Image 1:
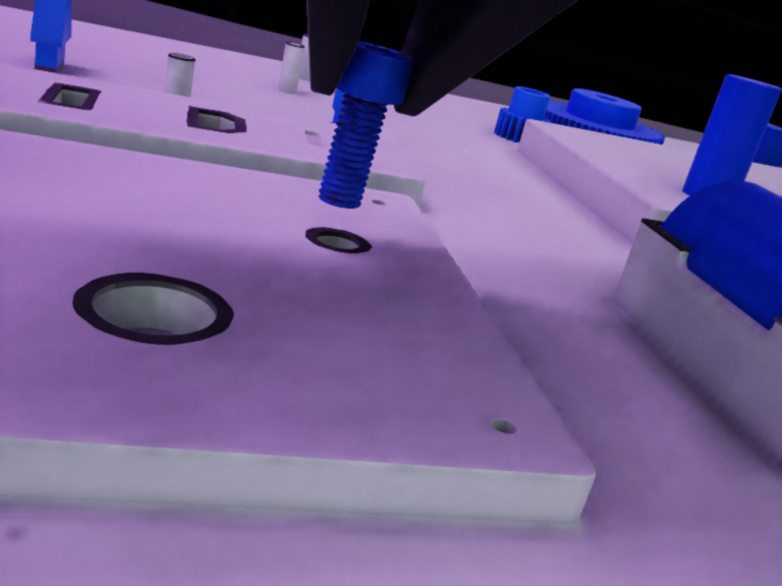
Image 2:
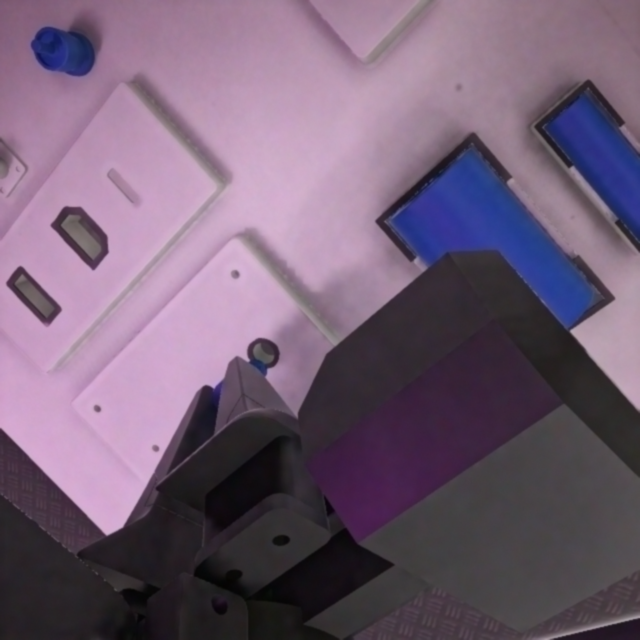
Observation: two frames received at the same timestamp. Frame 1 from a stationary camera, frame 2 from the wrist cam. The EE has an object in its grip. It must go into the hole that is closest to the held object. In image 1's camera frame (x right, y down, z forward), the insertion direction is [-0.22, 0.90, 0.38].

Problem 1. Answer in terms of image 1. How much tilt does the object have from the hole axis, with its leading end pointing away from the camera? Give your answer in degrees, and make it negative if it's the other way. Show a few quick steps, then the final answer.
If it were straight, the object would be seen about 73° from end-on
It's seen about 74° from end-on
Its tail end leans 74 - 73 = 1° further from the camera, so its leading end points nearer to the camera
Final answer: -1

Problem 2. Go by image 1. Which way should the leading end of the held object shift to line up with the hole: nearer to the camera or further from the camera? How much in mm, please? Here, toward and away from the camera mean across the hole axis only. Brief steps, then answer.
Image 1: leading end at x=339, y=200, hole at x=338, y=239
Image 2: leading end at x=256, y=369, hole at x=263, y=353
Let g be the gap along the axis, d the offset away from image 1's camera, and s the offset to the right in image 1
s ≈ -1.3 mm
In image 1 it looks 7.2 mm out along the axis: 0.94 g + 0.34 d = 7.2
In image 2 it looks 2.0 mm across the axis (right is positive): -0.95 d + 0.31 s = 2.0
Solving: g = 8.6 mm, d = -2.5 mm
Final answer: Further, 2.5 mm
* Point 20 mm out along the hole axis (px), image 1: x=359, y=139
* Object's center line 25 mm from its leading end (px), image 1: x=371, y=66
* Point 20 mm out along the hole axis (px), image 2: x=245, y=374
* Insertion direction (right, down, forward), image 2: [0.22, -0.30, 0.93]
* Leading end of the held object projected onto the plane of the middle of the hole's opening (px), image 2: x=264, y=360
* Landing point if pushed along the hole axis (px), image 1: x=330, y=243
